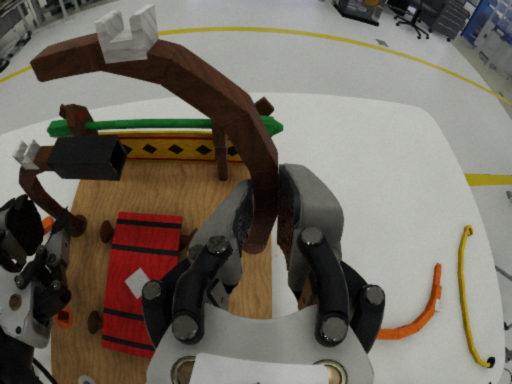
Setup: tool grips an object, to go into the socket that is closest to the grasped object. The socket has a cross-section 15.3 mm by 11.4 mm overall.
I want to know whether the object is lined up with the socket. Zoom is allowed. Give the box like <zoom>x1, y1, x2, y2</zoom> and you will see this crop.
<zoom>190, 200, 290, 300</zoom>
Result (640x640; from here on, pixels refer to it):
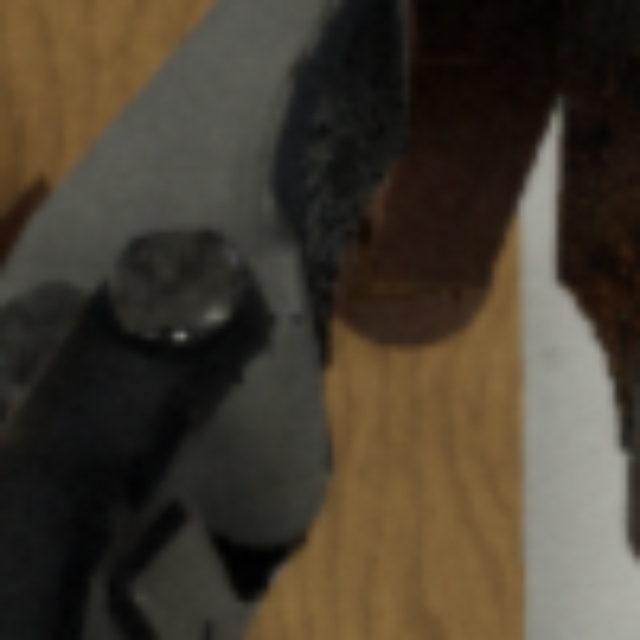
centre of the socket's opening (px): (405, 260)
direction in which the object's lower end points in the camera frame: [-0.09, 0.52, 0.85]
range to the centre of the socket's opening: 23.4 cm
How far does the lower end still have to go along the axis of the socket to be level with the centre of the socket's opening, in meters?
Unclear at this size: roughly 0.0120 to 0.0370 m. A closer look would help.
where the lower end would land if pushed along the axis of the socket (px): (408, 311)
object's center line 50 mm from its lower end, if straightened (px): (472, 124)
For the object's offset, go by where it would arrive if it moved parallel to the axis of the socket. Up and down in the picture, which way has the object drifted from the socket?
Down
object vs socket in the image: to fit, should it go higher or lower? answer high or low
high
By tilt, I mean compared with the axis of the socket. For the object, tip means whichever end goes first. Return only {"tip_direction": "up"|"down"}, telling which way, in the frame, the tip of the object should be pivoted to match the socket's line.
{"tip_direction": "up"}
